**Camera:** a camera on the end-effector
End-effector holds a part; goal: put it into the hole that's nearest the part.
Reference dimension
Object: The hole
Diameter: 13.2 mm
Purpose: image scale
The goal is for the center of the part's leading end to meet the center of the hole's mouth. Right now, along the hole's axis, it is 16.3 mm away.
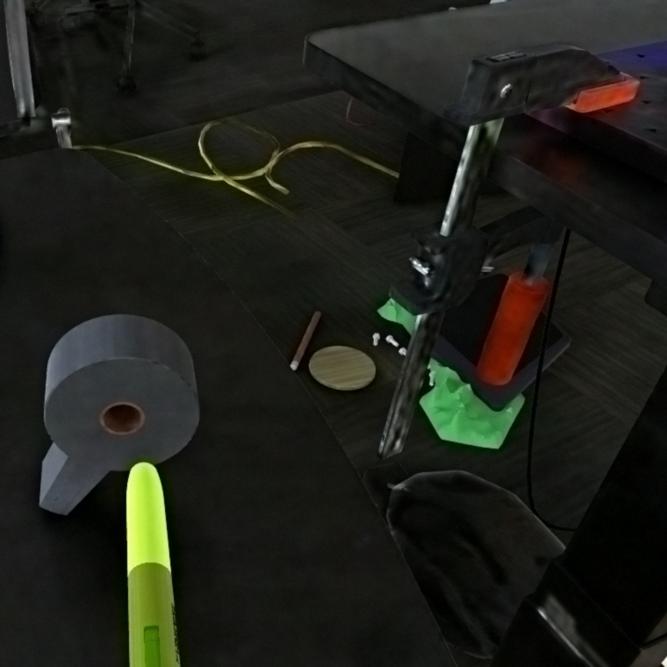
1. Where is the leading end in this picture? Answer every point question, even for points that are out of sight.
[143, 471]

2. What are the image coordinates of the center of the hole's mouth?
[122, 418]

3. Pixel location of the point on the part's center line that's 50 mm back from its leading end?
[149, 576]

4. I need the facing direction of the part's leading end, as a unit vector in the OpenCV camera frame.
[-0.05, -0.52, 0.85]

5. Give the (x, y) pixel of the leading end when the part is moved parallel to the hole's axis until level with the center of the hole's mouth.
[141, 437]

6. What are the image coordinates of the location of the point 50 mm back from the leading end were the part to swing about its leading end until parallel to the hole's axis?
[151, 597]

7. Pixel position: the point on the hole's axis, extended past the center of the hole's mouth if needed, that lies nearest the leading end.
[123, 452]

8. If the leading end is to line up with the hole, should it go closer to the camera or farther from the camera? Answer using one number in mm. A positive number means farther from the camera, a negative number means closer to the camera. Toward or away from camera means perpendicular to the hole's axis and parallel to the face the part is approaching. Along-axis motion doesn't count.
-9.8

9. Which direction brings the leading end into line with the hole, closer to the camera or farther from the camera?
Closer

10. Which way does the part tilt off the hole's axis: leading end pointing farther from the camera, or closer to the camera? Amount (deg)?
Farther, 11°

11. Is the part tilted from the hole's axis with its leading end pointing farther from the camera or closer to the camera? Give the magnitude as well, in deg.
Farther, 11°

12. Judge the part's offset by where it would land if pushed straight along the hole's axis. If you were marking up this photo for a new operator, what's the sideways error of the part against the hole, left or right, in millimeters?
Right, 6.4 mm

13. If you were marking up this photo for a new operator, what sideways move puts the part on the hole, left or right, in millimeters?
Left, 6.4 mm
